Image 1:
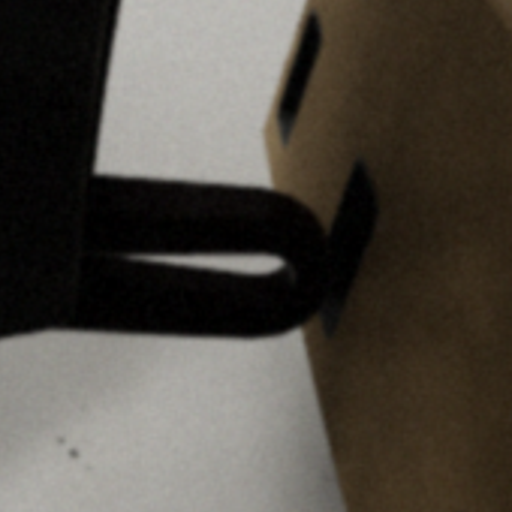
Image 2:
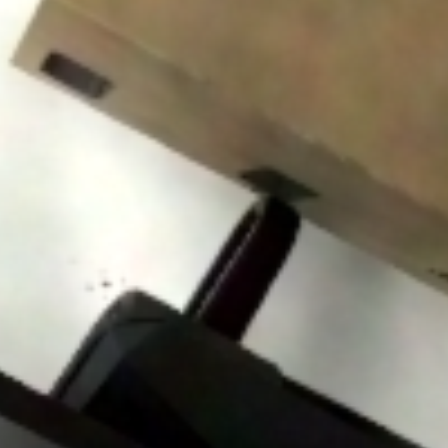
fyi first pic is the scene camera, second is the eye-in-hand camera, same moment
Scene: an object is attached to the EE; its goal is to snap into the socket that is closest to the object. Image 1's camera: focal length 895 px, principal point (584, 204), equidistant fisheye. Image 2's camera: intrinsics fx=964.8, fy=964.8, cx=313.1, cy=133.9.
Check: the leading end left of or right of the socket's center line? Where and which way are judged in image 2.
Right
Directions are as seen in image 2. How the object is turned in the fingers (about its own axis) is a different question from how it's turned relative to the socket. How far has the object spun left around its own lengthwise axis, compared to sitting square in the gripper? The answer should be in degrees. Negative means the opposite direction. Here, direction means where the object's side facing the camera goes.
-1
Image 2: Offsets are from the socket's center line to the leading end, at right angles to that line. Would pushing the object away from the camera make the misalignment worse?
Yes
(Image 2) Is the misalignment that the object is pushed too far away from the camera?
Yes
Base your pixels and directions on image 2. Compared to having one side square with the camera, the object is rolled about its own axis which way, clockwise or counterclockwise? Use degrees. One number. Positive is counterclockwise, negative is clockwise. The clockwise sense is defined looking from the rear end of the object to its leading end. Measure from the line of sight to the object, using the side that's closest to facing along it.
-16
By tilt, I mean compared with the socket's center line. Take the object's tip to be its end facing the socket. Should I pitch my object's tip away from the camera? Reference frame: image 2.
Yes.
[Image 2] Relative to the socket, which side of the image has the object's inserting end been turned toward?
Right
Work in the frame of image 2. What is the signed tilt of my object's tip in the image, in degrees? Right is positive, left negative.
6°
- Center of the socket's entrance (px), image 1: (343, 249)
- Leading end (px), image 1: (329, 268)
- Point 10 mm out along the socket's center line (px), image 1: (259, 237)
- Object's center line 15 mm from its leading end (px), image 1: (197, 261)
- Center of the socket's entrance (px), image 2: (277, 185)
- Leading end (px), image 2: (284, 201)
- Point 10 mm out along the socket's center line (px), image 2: (255, 234)
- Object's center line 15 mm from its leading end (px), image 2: (242, 271)
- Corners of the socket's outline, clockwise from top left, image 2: (235, 174), (268, 167), (322, 196), (285, 201)
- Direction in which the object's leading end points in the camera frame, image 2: [0.50, -0.85, 0.16]
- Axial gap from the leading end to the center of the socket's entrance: 1.9 mm
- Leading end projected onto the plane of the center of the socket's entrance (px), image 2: (288, 192)
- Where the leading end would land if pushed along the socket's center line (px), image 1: (345, 270)
